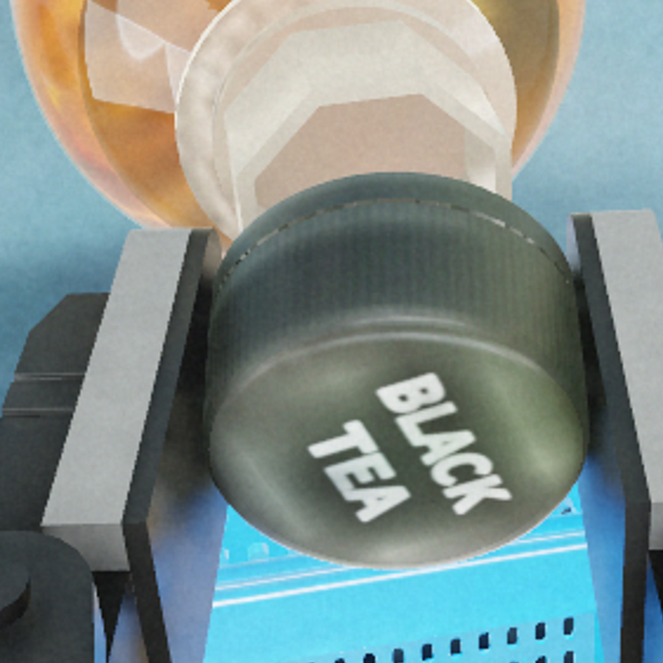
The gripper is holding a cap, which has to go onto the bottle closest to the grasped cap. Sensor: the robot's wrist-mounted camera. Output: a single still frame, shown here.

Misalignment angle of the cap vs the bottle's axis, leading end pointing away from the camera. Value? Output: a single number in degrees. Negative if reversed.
-11
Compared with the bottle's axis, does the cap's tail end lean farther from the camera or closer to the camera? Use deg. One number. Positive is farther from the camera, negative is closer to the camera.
11
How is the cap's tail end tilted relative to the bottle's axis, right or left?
left
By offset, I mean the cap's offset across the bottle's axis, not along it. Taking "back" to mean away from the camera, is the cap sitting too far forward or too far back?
too far back
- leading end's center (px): (394, 309)
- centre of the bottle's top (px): (379, 208)
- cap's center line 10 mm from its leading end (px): (395, 399)
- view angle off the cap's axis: 45 degrees
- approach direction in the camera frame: [-0.19, -0.47, 0.86]
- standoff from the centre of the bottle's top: 6.0 mm
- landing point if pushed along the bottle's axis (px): (382, 273)
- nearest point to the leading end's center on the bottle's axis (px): (391, 242)
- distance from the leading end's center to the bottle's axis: 6.3 mm
